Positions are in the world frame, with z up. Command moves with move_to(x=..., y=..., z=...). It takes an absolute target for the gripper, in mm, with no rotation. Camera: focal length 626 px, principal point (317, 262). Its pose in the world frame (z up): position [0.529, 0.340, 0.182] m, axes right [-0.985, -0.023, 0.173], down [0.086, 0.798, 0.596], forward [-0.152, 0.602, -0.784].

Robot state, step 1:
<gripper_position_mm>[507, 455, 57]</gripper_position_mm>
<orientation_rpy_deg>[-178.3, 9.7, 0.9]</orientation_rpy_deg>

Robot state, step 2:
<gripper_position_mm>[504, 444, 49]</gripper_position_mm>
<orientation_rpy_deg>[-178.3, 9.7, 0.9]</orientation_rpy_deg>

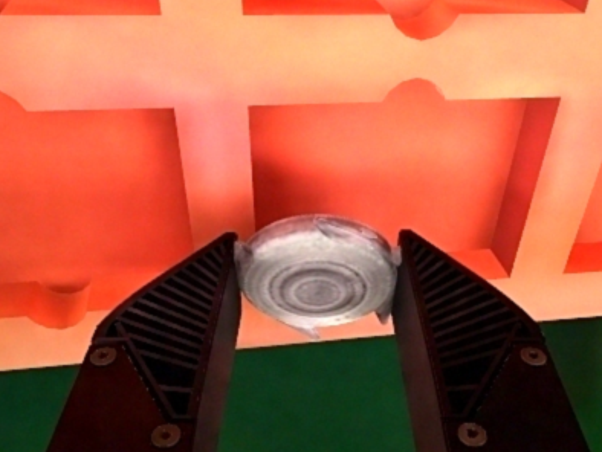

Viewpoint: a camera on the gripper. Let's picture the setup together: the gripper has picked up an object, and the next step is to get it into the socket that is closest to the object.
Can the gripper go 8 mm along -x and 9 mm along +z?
move_to(x=496, y=444, z=58)
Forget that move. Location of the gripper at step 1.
[507, 455, 57]
